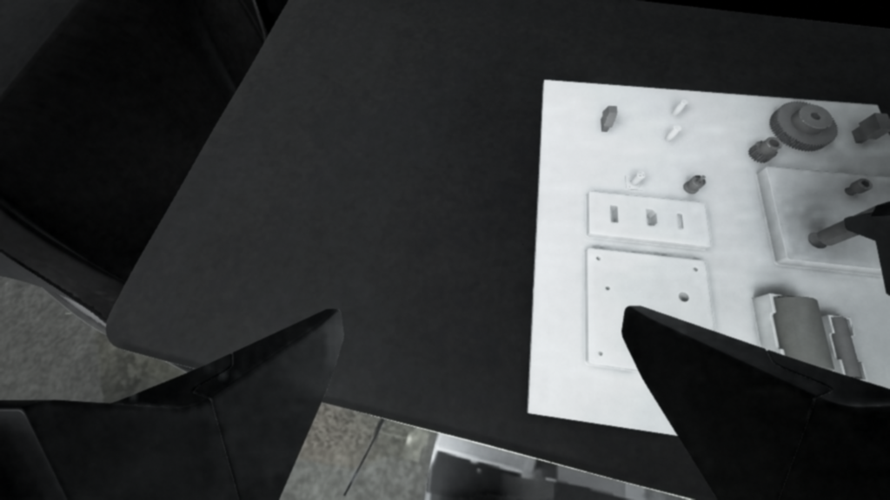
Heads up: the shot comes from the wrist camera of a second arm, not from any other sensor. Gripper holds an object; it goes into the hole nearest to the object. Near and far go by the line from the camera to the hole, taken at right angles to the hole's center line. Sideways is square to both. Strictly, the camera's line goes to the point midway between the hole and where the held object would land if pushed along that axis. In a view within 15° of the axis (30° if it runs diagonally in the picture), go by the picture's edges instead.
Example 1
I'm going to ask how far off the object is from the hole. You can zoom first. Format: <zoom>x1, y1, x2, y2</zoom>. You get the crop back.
<zoom>750, 200, 850, 300</zoom>
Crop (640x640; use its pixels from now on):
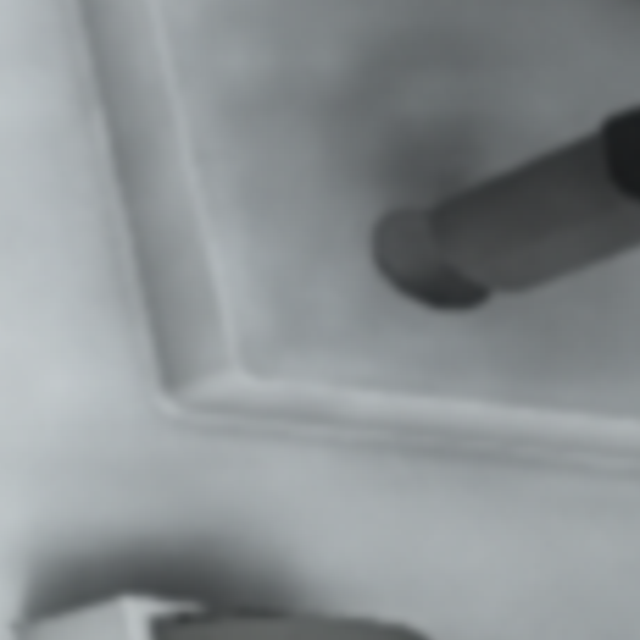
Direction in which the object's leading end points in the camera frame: [0.02, 0.39, 0.92]
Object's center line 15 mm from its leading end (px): (592, 199)
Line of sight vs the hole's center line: 49.2°
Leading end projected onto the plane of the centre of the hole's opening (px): (426, 268)

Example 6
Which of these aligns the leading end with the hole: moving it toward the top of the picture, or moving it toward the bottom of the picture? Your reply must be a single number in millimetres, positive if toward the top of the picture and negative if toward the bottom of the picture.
+0.9

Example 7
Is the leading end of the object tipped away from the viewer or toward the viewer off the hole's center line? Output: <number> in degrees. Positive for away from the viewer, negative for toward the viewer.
-1.1
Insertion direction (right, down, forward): [0.03, 0.36, 0.93]

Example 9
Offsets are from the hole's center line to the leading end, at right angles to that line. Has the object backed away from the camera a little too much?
No

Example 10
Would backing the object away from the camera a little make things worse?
No
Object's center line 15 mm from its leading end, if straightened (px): (592, 201)
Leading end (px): (486, 244)
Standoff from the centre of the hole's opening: 9.2 mm
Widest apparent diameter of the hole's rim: 133 px
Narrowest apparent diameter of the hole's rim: 89 px
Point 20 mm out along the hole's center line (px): (569, 203)
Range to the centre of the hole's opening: 49.0 cm
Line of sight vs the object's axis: 50.9°
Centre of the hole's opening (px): (433, 258)
